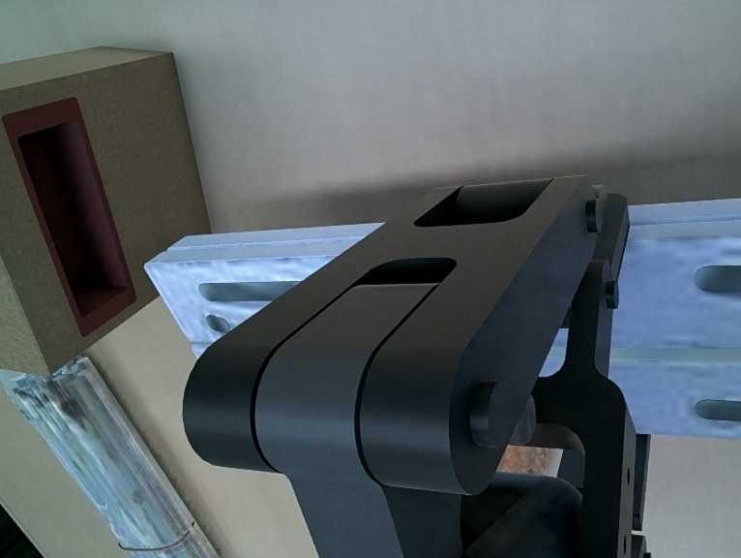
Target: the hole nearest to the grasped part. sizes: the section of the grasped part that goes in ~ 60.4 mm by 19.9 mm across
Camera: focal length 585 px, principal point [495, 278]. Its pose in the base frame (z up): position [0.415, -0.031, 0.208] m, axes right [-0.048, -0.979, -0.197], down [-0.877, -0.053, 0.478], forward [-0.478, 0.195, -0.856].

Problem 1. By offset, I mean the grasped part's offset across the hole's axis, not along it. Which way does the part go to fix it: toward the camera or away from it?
Toward the camera, 21.0 mm.

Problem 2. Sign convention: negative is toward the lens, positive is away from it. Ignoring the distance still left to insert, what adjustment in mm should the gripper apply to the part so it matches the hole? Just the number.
-21.0

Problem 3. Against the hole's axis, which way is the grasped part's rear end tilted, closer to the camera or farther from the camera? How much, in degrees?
13° closer

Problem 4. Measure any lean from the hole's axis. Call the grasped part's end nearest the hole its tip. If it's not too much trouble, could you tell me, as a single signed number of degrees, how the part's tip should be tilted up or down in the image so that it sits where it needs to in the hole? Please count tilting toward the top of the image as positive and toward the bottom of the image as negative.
+8°

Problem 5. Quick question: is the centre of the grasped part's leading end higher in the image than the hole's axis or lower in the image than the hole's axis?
Lower

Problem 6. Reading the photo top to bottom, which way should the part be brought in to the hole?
Toward the top

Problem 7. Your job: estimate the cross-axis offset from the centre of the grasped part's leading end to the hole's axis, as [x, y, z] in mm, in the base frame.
[34.4, -3.4, 1.5]

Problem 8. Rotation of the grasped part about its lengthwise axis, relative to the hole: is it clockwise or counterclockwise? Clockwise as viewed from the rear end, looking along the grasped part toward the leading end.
Counterclockwise

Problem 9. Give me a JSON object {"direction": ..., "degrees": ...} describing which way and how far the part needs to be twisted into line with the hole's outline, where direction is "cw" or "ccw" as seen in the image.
{"direction": "cw", "degrees": 4}

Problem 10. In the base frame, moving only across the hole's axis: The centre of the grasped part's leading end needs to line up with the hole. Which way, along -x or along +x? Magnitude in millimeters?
34.4 mm +x

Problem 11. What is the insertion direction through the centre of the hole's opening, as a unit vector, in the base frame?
[0.10, 1.00, 0.00]

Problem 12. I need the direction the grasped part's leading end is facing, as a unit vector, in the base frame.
[-0.15, 0.98, -0.11]

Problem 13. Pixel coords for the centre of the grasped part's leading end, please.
[205, 324]

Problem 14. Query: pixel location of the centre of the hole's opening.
[79, 222]

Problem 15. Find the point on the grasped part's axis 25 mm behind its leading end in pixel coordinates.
[262, 324]

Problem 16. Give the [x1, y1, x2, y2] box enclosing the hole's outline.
[15, 119, 128, 319]

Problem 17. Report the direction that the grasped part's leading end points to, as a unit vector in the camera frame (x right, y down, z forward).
[-0.94, 0.03, 0.35]

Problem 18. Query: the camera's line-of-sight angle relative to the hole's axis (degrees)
46

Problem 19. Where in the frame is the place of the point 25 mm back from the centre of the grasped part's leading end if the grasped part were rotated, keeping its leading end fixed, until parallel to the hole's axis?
[271, 335]

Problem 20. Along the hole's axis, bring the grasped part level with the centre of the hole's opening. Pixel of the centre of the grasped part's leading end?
[111, 308]

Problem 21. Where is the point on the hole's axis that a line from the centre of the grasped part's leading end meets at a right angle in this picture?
[180, 236]
